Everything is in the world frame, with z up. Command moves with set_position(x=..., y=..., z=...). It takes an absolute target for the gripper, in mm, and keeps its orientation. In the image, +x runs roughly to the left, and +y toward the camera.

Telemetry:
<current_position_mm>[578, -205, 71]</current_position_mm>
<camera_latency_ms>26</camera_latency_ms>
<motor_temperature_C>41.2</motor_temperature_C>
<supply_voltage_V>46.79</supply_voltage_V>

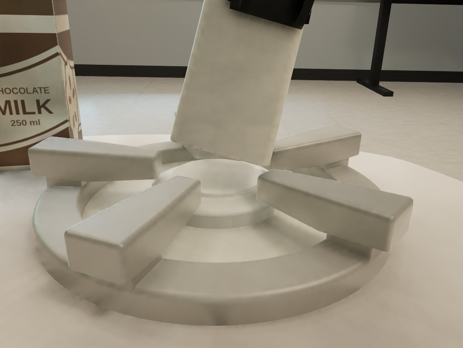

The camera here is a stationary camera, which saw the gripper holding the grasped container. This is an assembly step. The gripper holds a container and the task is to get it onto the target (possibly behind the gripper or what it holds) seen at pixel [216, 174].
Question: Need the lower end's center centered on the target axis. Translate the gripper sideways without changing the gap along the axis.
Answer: set_position(x=581, y=-206, z=71)
